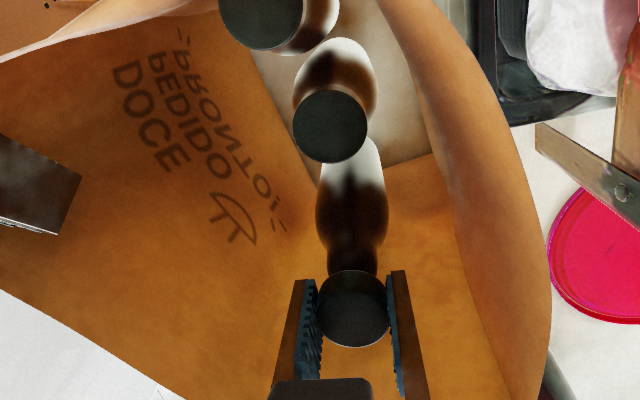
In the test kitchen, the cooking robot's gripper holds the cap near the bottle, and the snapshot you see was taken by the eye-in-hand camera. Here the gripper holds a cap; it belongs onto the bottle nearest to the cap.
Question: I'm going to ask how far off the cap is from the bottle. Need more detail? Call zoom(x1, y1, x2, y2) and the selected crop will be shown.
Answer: zoom(300, 220, 430, 350)
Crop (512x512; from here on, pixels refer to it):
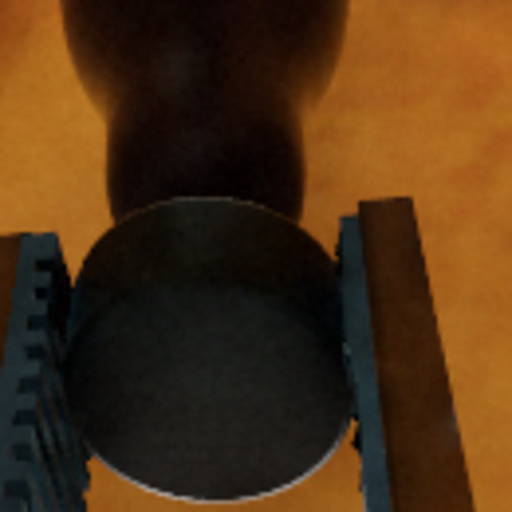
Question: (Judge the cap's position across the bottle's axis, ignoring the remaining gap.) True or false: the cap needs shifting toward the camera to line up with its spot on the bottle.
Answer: False
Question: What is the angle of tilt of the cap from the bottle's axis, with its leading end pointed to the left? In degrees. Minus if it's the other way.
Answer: -1.6
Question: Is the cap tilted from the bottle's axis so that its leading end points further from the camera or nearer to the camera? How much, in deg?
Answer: Further, 0.5°
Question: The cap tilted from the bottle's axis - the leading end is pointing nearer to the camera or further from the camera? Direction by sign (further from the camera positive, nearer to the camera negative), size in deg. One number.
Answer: 0.5
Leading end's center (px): (209, 305)
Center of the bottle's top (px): (206, 221)
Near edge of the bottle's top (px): (205, 153)
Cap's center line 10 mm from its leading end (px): (207, 367)
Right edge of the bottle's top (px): (289, 221)
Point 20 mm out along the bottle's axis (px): (207, 329)
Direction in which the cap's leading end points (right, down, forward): [0.10, -0.44, 0.89]
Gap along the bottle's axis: 21.0 mm
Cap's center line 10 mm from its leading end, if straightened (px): (210, 367)
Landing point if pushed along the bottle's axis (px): (207, 193)
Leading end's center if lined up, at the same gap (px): (207, 335)
